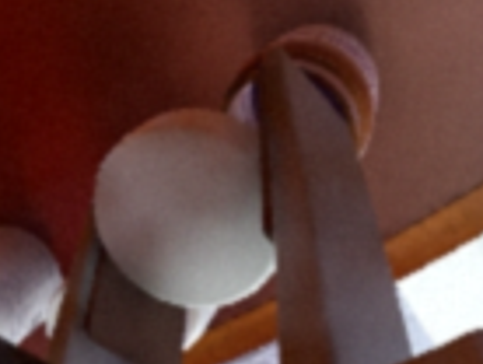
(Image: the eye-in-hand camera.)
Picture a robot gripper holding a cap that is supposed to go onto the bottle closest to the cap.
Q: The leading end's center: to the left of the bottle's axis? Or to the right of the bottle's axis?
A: Left

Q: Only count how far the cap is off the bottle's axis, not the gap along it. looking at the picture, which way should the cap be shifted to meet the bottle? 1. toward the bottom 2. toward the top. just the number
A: 2

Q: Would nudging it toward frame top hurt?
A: No
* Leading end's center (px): [201, 200]
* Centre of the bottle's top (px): [285, 136]
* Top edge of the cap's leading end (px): [201, 108]
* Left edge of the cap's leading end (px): [115, 188]

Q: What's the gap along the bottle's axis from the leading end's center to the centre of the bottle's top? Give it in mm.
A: Hard to tell at this size: about 12 to 28 mm. A closer look would settle it.
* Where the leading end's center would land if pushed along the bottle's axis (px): [230, 165]
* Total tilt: 4°
